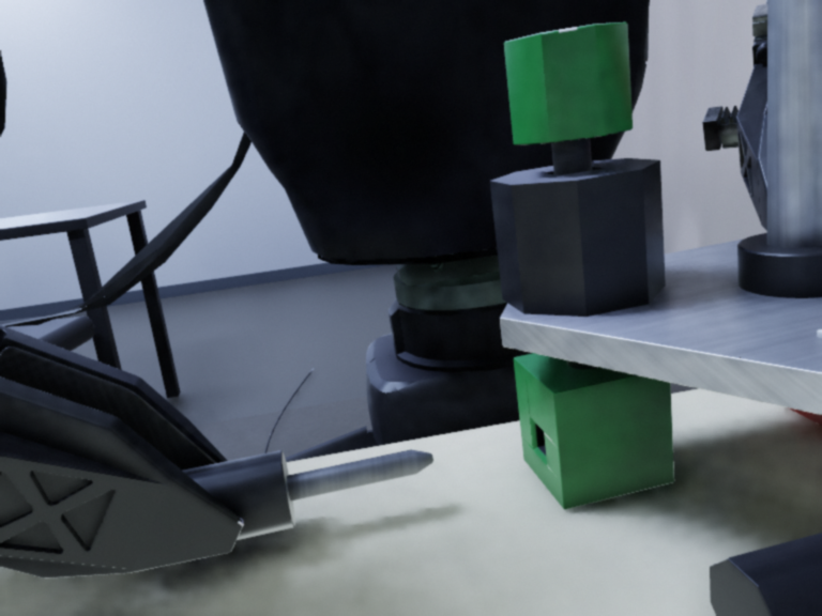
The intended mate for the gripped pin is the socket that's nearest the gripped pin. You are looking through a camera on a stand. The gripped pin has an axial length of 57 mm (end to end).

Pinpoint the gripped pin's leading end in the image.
(432, 457)
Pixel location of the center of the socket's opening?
(539, 440)
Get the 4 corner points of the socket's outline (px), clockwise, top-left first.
(532, 421), (543, 432), (546, 461), (535, 448)
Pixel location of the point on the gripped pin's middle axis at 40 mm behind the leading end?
(233, 499)
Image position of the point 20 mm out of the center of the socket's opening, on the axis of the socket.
(446, 461)
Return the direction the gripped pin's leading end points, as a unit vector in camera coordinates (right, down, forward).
[0.97, -0.17, 0.14]
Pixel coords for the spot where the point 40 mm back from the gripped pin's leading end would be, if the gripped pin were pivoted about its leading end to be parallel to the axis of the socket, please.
(234, 501)
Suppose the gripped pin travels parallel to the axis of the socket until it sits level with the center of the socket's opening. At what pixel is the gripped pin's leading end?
(536, 434)
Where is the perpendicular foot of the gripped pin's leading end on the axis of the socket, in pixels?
(434, 464)
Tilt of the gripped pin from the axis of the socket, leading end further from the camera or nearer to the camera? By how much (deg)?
0°
